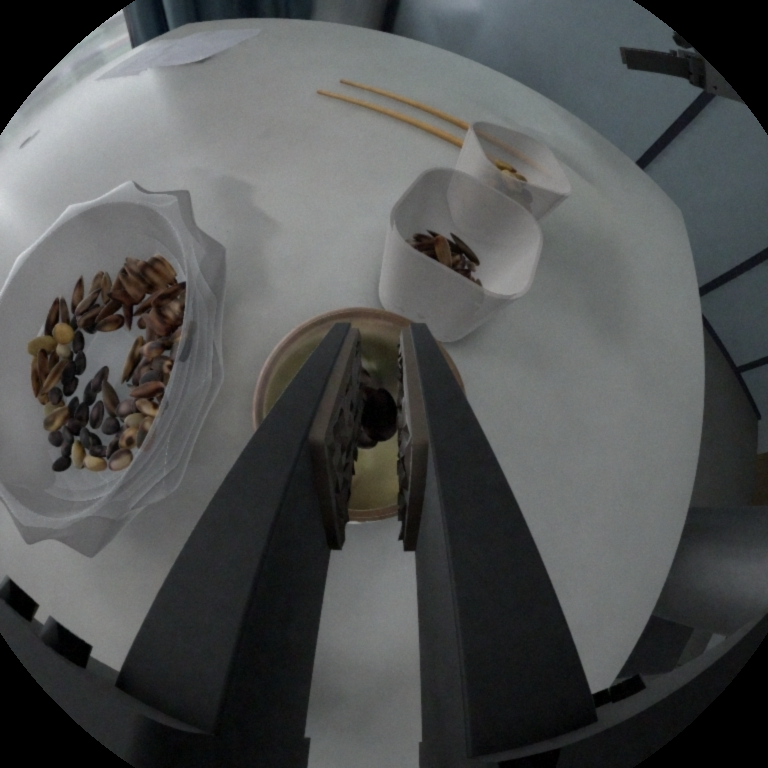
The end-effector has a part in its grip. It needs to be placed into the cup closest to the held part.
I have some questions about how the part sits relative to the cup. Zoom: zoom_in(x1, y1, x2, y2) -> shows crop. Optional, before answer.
zoom_in(190, 300, 560, 670)
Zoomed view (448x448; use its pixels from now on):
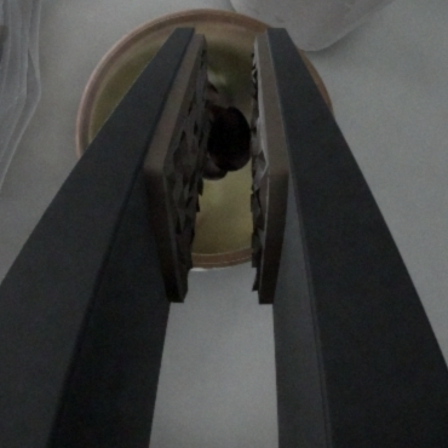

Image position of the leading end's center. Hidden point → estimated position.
x=230, y=138

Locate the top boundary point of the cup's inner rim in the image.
x=212, y=15

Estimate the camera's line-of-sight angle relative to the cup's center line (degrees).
10.5

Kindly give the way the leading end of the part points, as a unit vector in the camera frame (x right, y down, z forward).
[-0.05, 0.07, 1.00]

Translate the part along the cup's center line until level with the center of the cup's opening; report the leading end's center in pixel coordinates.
x=228, y=140

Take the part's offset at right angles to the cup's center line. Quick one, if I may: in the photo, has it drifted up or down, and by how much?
Down, 2 mm

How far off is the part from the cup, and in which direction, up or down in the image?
2 mm down

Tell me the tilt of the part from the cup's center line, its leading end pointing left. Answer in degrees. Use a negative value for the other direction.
-6.4
